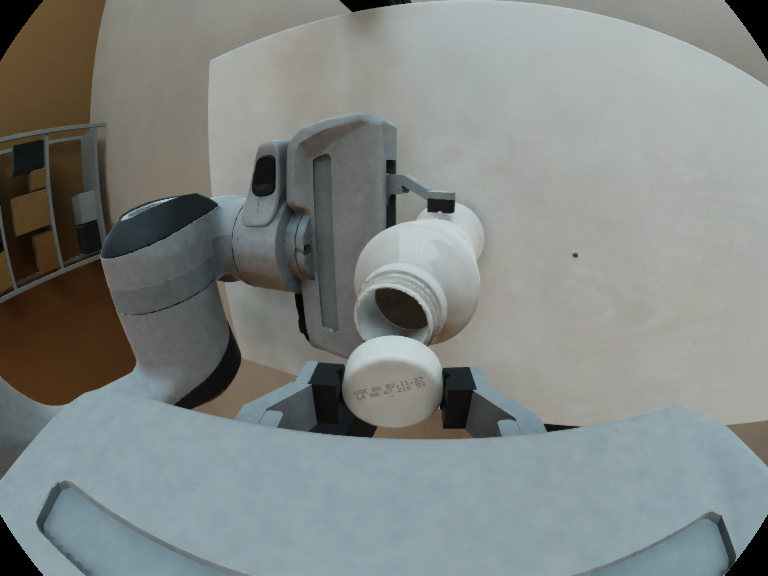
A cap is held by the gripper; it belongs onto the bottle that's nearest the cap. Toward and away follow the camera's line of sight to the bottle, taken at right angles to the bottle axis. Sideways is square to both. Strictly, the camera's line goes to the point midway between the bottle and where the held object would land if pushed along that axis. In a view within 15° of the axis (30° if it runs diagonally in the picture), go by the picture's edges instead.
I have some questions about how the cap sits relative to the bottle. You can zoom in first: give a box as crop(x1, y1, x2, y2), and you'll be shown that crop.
crop(260, 220, 490, 450)
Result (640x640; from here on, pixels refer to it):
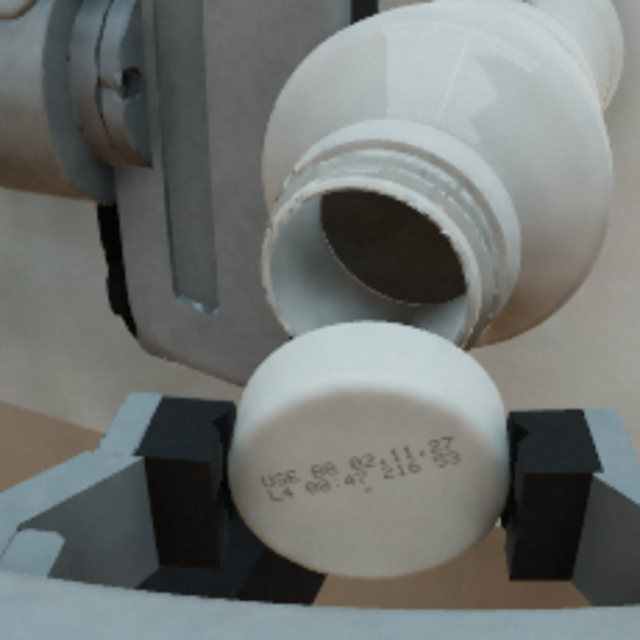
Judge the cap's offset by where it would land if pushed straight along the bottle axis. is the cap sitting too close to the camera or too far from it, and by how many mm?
too far from the camera, 15.2 mm
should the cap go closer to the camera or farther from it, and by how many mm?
closer to the camera, 15.2 mm
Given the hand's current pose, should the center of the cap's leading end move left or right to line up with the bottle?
left
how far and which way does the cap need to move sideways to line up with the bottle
11.3 mm left
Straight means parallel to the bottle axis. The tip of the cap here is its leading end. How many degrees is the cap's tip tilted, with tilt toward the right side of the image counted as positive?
-14°
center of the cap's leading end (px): (371, 432)
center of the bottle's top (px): (364, 288)
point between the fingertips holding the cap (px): (370, 442)
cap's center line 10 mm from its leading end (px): (368, 478)
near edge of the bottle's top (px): (413, 195)
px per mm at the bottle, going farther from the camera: 5.9
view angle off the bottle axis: 33 deg
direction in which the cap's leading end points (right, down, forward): [0.06, -0.39, 0.92]
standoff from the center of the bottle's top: 8.9 mm
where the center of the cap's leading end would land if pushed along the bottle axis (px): (389, 398)
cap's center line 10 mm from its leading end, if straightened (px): (349, 475)
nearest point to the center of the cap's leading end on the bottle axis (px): (344, 318)
